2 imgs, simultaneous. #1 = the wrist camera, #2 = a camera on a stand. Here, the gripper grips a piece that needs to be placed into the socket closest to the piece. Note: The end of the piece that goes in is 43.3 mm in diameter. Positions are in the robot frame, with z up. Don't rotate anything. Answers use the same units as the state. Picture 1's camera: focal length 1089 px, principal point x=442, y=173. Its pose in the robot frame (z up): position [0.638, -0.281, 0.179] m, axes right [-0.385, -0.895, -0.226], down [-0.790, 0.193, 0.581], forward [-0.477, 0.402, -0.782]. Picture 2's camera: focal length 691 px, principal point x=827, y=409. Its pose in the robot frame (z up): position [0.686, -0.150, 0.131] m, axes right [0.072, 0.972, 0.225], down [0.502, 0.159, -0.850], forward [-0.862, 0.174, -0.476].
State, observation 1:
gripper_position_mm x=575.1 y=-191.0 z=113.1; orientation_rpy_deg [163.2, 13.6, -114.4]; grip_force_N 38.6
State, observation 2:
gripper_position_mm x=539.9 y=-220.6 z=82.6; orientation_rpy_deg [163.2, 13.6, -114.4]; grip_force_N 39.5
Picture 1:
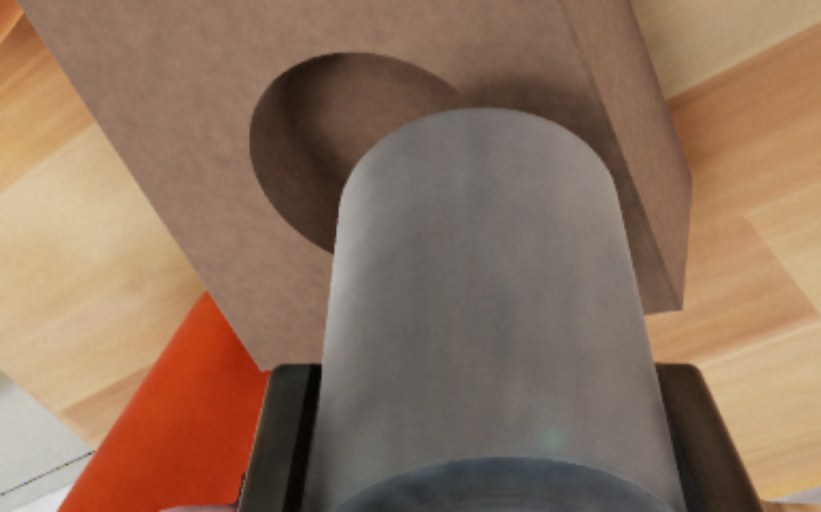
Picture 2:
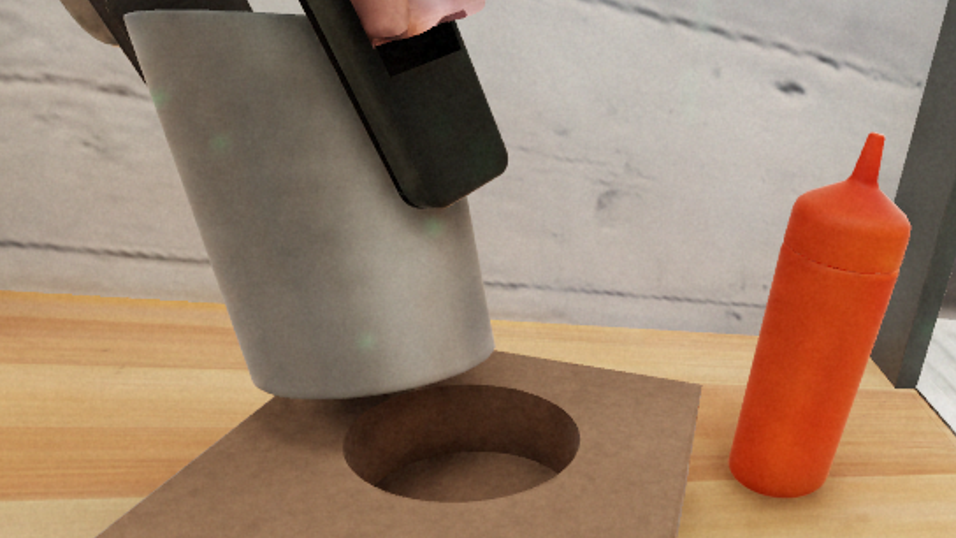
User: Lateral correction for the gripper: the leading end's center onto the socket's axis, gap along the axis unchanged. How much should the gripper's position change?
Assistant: x=6.2 y=19.1 z=0.0

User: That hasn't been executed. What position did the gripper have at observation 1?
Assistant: x=575.1 y=-191.0 z=113.1

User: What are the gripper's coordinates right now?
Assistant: x=539.9 y=-220.6 z=82.6
